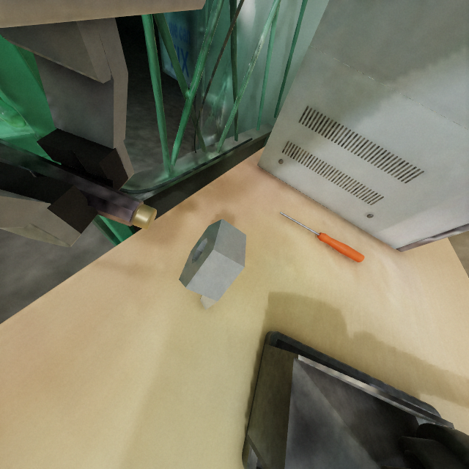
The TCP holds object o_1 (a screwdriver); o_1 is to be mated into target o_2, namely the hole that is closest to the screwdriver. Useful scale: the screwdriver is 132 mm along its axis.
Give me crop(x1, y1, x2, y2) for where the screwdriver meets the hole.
crop(40, 130, 240, 330)
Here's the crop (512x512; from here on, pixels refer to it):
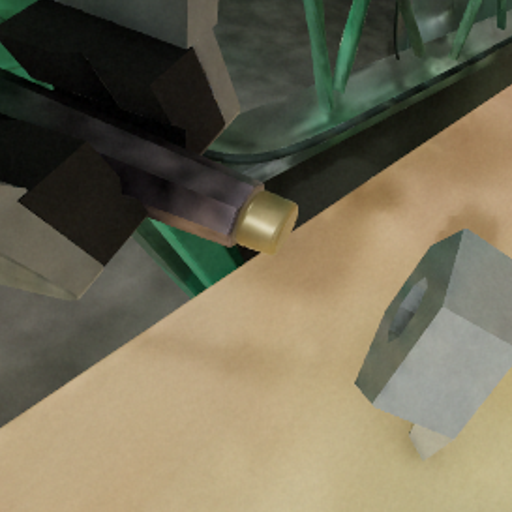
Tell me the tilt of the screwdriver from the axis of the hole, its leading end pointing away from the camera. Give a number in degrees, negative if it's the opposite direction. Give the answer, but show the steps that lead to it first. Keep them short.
If it were straight, the screwdriver would be seen about 97° from end-on
It's seen about 99° from end-on
Its back end leans 99 - 97 = 2° away from the camera, so its leading end points towards the camera
Answer: -2
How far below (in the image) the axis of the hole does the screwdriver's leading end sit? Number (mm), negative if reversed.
-2.2
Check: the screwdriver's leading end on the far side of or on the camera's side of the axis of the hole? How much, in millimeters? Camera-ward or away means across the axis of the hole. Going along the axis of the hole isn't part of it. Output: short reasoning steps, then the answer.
Leading end at x=287, y=230, hole at x=407, y=309
Gap along the axis ≈ 26.4 mm
Pushed straight in, it lands at x=418, y=303
Its miss has a component of 7.3 px towards the camera
Scale that way ≈ 1.15 px/mm
Offset = 7.3 / 1.15 = 6.3 mm
Answer: 6.3 mm to the camera's side
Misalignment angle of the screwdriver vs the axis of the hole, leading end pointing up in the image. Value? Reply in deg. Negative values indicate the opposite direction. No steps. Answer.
8
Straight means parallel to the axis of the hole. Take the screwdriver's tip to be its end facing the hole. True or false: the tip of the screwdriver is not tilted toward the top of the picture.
False
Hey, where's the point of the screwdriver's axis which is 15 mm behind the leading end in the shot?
x=186, y=190
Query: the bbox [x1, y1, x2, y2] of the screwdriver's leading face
[273, 204, 300, 257]
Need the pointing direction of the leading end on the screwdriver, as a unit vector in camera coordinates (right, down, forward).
[0.85, 0.39, 0.36]
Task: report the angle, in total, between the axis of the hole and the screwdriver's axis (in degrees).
8
